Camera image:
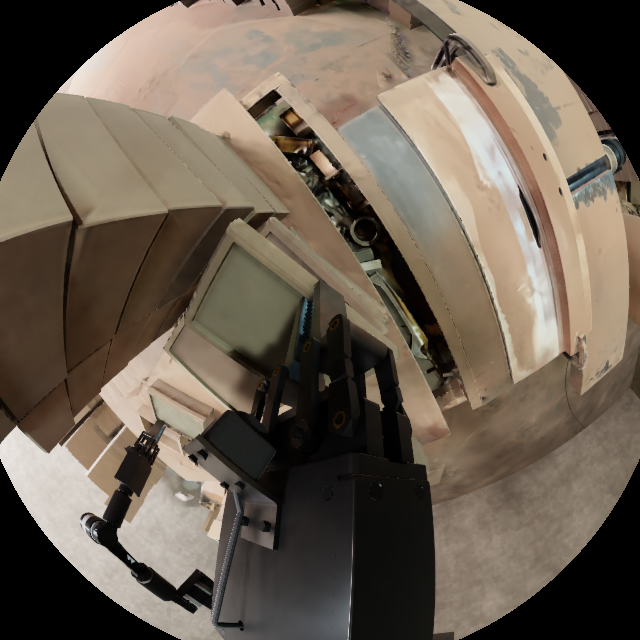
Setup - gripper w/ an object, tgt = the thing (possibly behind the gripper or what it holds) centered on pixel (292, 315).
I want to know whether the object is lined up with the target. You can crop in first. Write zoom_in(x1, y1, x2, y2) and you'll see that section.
zoom_in(100, 150, 470, 520)
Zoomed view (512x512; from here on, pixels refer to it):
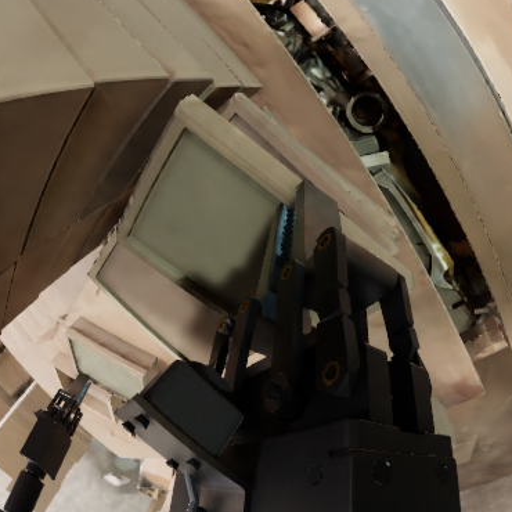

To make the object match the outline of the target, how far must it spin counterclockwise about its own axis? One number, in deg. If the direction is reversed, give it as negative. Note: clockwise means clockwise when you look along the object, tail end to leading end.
-1

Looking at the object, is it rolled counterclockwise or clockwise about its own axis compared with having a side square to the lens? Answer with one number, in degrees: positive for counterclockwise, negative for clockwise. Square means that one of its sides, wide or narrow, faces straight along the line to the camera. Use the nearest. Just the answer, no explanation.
-16

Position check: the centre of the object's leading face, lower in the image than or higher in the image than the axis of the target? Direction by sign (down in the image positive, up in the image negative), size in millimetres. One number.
-4.3

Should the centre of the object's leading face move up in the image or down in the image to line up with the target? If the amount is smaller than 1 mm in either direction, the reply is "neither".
Down

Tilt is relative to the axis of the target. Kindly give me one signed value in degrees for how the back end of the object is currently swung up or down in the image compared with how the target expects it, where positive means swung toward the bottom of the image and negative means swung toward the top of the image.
+12°

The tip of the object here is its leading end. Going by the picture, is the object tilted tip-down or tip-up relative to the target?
tip-up
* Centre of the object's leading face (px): (253, 251)
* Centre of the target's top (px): (266, 228)
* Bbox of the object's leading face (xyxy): [121, 93, 414, 346]
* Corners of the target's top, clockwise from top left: (234, 95), (398, 252), (293, 330), (153, 208)
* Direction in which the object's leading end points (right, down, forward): [0.17, -0.60, 0.79]
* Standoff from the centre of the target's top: 46.2 mm
